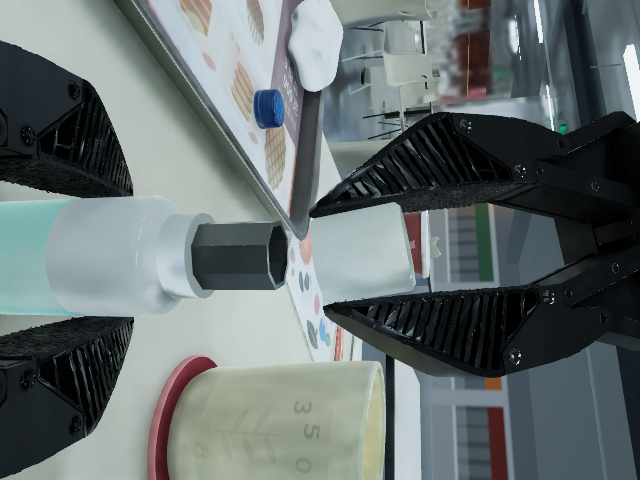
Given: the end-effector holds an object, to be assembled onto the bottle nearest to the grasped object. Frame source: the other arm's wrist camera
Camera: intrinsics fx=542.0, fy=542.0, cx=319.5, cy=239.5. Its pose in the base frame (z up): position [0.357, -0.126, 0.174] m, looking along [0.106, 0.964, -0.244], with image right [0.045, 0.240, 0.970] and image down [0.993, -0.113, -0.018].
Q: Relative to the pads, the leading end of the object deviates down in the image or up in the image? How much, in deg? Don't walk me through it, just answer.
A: 0°

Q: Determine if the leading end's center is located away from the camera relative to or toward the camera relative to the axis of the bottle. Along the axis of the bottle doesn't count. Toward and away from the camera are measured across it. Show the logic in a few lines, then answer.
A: Leading end at (322, 261), bottle at (278, 254)
Gap along the axis ≈ 12.5 mm
Pushed straight on, it lands at (284, 261)
Its miss has a component of 6.0 px away from the camera
Scale that way ≈ 1.01 px/mm
Offset = 6.0 / 1.01 = 5.9 mm
Answer: away

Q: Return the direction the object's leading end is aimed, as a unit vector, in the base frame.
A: [0.16, -0.05, -0.98]

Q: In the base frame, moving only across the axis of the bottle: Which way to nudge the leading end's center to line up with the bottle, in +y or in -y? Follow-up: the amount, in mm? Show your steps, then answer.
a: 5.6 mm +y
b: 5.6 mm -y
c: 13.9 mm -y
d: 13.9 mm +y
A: Move down in the image ≈ -2.1 mm, along [0.99, -0.14, 0.00]
Move away from the camera ≈ -6.0 mm, along [0.14, 0.99, 0.00]
y: -2.1 × -0.14 + -6.0 × 0.99 = -5.6 mm
Answer: b

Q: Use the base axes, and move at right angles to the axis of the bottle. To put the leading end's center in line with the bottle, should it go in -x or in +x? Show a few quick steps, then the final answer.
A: Move down in the image ≈ -2.1 mm, along [0.99, -0.14, 0.00]
Move away from the camera ≈ -6.0 mm, along [0.14, 0.99, 0.00]
x: -2.1 × 0.99 + -6.0 × 0.14 = -2.9 mm
Answer: -x

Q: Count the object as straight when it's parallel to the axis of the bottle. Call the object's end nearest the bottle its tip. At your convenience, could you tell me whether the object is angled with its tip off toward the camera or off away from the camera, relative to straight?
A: Toward

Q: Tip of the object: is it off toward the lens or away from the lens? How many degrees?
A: Toward the lens, 2°

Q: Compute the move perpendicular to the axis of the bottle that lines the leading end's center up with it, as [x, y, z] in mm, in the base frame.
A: [-2.9, -5.6, 0.0]
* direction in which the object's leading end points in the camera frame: [-0.96, 0.19, 0.21]
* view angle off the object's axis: 78°
